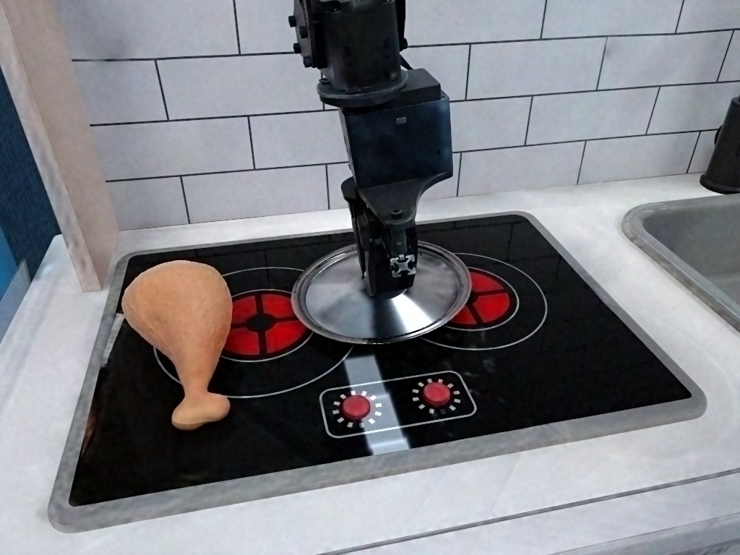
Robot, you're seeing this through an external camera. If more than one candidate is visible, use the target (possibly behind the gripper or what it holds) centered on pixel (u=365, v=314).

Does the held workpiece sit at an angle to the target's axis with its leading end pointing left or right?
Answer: right
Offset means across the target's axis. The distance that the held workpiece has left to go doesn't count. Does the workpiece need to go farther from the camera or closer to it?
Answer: Closer to the camera, by 15.1 mm.
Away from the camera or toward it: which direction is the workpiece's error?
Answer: Away from the camera.
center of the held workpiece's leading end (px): (380, 289)
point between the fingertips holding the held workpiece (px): (387, 280)
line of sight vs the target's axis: 52.3 degrees
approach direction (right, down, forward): [0.00, 0.83, 0.56]
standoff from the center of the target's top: 5.9 mm
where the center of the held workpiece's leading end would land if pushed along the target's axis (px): (380, 298)
